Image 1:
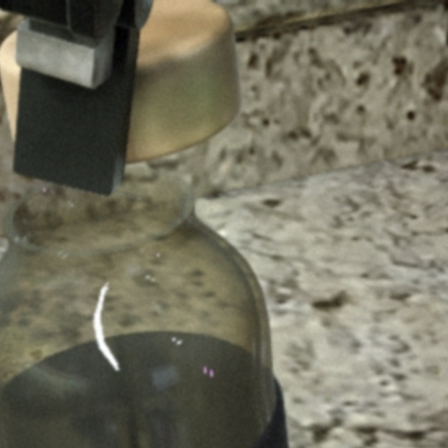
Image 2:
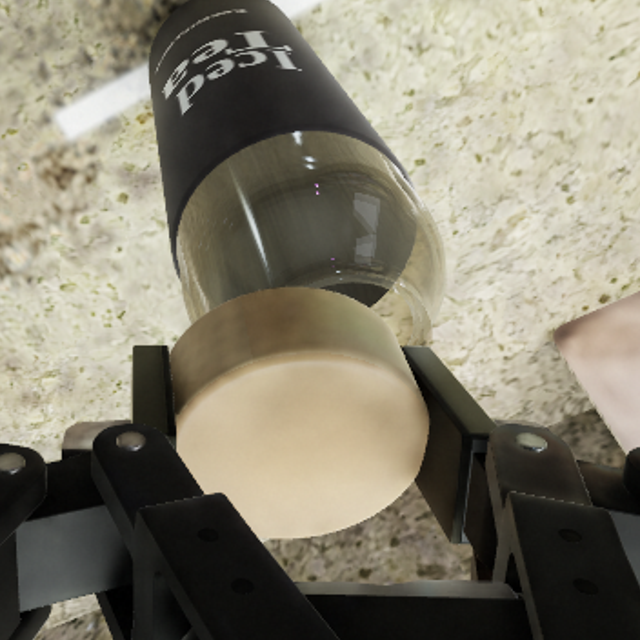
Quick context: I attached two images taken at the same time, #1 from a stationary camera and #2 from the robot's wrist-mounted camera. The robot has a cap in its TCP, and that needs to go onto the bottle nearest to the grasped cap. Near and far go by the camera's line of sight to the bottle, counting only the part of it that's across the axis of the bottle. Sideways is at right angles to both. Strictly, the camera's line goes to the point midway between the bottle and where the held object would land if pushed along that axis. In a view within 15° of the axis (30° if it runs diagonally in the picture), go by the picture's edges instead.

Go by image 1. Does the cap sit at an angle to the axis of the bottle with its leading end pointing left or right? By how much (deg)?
1° right
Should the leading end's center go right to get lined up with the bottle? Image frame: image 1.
no
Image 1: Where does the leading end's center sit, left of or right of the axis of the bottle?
right
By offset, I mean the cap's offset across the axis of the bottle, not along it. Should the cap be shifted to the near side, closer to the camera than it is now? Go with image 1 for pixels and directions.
Yes
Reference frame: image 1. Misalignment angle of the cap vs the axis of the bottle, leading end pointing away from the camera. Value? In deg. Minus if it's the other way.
-2
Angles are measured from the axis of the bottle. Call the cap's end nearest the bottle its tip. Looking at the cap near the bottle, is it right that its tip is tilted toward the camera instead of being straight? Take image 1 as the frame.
Yes
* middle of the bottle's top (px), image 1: (99, 208)
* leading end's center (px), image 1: (129, 122)
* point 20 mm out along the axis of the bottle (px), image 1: (85, 121)
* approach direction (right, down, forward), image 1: [0.10, 0.88, 0.45]
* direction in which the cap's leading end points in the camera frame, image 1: [0.13, 0.90, 0.42]
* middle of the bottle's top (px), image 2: (341, 351)
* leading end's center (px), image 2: (280, 379)
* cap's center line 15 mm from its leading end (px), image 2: (292, 432)
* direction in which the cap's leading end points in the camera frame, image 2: [-0.02, -0.52, 0.86]
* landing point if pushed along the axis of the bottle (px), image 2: (269, 343)
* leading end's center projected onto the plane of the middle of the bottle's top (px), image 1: (136, 174)
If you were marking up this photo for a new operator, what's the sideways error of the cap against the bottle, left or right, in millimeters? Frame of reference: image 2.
Left, 14.4 mm
